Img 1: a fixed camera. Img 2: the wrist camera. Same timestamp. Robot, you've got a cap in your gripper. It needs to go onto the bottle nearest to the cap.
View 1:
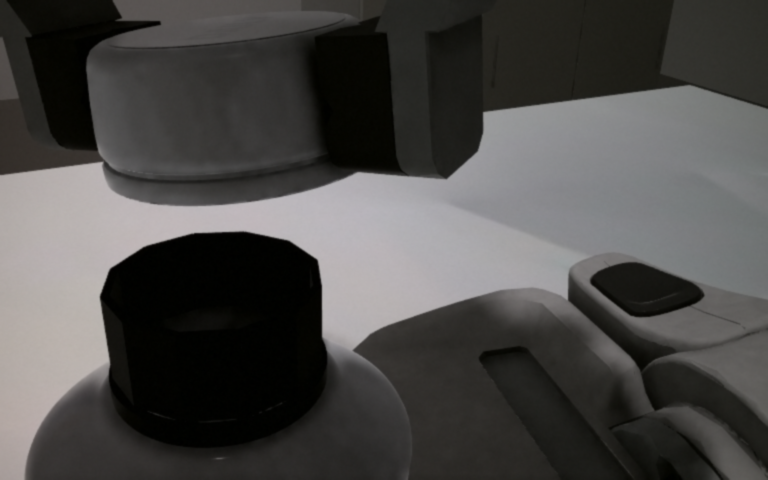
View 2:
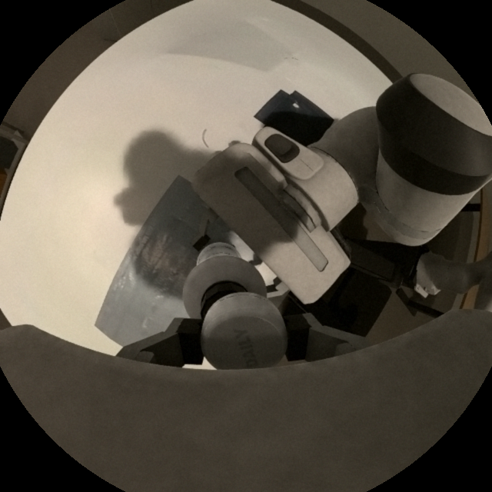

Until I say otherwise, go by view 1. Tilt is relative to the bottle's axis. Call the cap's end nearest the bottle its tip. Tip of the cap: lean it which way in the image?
Left
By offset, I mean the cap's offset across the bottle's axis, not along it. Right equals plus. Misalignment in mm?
6.3 mm
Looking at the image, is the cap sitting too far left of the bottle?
No
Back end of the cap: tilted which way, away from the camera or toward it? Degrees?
Away from the camera, 5°
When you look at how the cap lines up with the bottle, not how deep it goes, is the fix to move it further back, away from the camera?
Yes
